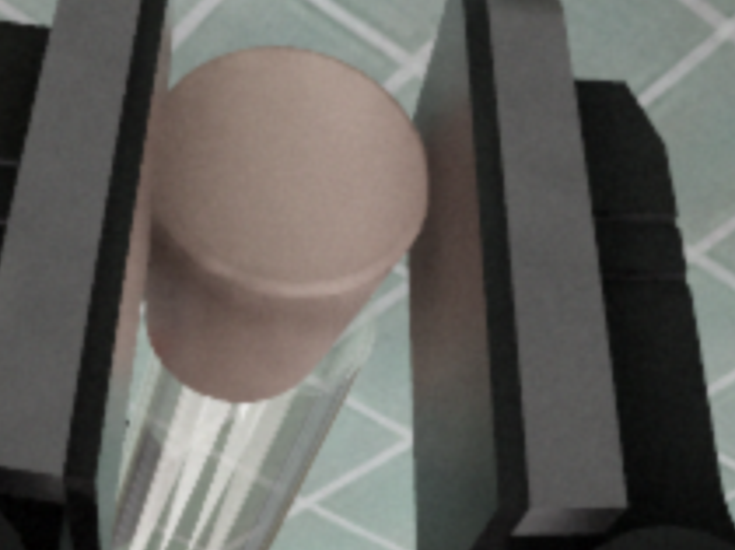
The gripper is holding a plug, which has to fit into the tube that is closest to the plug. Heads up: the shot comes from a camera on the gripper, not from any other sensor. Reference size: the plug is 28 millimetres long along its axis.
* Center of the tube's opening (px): (276, 303)
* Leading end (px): (235, 320)
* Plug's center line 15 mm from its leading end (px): (262, 243)
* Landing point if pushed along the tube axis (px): (224, 352)
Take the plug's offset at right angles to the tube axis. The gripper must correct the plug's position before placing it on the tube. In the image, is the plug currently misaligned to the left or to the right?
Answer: To the left
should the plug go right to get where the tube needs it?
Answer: yes
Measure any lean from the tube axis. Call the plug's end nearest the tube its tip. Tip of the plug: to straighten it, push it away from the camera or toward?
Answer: Toward
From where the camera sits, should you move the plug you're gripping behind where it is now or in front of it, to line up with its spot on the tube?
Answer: Behind
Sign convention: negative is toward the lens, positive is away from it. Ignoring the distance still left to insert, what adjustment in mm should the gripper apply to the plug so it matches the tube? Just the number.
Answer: 7.4
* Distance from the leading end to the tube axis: 7.9 mm
